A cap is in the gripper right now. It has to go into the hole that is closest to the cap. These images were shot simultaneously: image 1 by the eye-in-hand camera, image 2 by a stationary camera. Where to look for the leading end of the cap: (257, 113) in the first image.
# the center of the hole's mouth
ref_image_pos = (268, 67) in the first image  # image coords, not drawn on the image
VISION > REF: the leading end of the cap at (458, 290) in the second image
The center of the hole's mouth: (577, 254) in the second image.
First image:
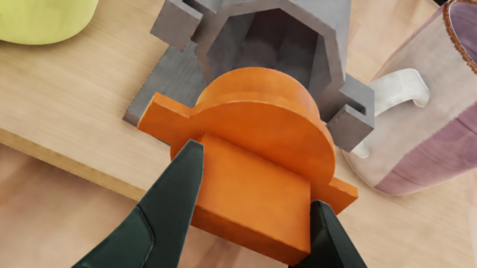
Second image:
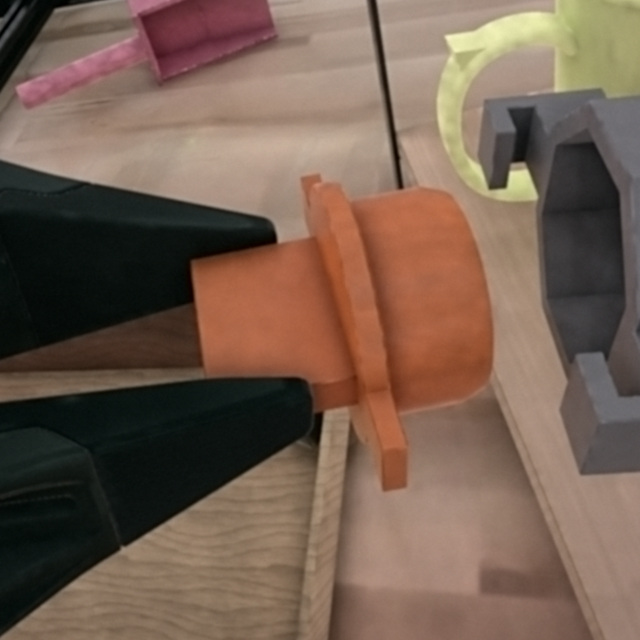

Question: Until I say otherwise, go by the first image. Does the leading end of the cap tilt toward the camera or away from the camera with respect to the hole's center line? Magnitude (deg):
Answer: Toward, 4 deg
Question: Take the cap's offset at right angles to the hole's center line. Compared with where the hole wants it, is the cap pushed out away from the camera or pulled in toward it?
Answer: Pushed out
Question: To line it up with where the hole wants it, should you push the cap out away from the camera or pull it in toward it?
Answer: Pull in
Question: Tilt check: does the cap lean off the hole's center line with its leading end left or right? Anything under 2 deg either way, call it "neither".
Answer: Left
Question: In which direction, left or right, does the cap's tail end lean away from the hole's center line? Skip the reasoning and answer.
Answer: Right
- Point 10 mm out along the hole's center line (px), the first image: (263, 83)
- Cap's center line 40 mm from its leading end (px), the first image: (245, 217)
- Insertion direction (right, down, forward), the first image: [0.21, -0.60, 0.77]
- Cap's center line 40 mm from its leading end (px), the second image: (235, 334)
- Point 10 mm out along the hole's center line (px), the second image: (518, 259)
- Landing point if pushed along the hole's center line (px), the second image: (577, 281)
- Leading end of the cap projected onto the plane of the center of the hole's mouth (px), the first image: (267, 79)
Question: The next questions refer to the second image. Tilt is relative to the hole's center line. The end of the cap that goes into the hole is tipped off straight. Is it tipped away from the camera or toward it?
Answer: away
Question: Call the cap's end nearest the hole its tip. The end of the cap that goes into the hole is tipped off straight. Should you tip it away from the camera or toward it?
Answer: toward
